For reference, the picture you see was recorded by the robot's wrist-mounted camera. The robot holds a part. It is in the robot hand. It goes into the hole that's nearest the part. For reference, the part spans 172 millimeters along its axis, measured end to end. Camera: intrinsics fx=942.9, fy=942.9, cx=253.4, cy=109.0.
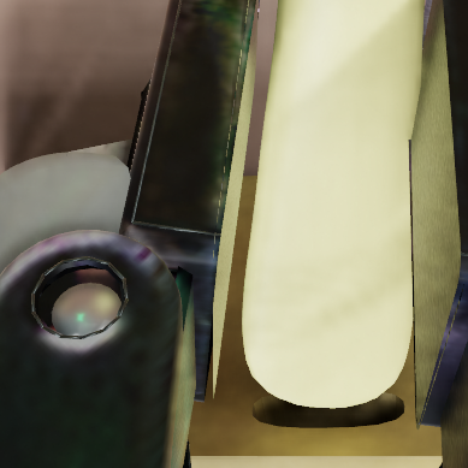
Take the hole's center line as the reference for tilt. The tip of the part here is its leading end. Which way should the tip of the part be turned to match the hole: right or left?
Right
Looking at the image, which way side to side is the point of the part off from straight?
Left
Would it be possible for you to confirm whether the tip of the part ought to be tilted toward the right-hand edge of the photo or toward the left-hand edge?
It ought to be tilted toward the right-hand edge.
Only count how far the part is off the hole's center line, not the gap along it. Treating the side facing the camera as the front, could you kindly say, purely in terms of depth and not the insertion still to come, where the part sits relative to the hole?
In front of it
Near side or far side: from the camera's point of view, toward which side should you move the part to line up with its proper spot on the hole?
Far side
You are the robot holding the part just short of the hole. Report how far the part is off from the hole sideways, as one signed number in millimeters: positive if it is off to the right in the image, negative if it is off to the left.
-0.9 mm
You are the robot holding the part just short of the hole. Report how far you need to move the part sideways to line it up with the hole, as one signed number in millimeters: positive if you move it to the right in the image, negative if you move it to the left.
+0.9 mm
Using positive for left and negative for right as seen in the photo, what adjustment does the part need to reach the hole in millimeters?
-0.9 mm
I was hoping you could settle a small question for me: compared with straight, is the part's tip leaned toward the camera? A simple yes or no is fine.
No
